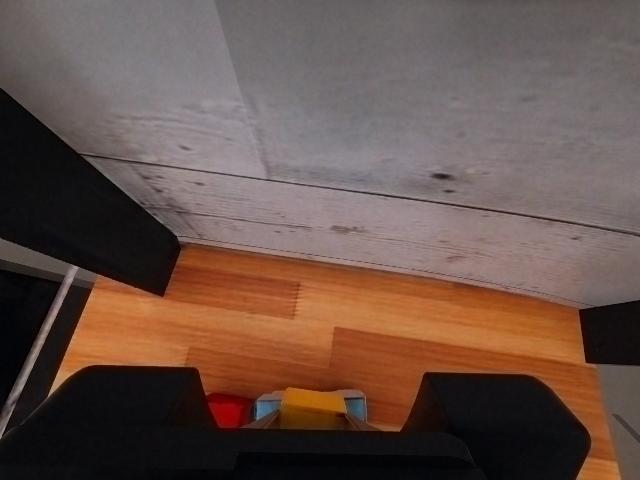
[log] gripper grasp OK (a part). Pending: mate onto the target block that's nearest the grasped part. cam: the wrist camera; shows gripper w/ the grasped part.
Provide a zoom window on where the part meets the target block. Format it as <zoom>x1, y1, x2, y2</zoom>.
<zoom>210, 270, 420, 480</zoom>
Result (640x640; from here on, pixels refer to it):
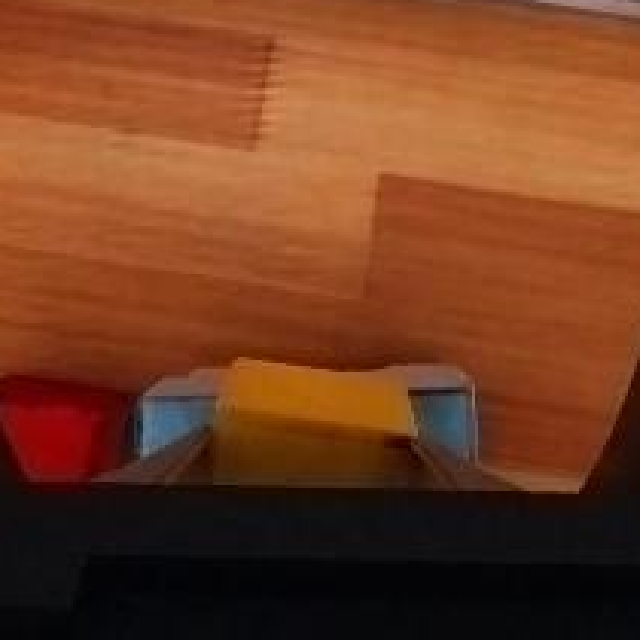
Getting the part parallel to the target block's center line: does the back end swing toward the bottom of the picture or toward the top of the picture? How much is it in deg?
up, 8°
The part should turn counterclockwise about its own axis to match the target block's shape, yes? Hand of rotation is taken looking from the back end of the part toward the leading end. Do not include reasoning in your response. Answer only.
yes
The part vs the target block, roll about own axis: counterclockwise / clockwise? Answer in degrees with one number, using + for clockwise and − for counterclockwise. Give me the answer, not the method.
9
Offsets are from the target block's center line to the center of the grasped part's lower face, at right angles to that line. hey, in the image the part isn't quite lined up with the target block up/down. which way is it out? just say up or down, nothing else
up
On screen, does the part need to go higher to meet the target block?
No
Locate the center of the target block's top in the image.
(306, 485)
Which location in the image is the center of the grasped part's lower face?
(308, 458)
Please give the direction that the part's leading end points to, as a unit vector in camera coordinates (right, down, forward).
[0.00, 0.20, 0.98]
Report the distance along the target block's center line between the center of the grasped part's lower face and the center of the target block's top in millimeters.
Hard to tell from nearly end-on: probably 0 to 9 mm. A look from the side would help.
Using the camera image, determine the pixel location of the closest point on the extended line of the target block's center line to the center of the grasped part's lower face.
(306, 491)
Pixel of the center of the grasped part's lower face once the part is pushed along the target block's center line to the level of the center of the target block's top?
(308, 453)
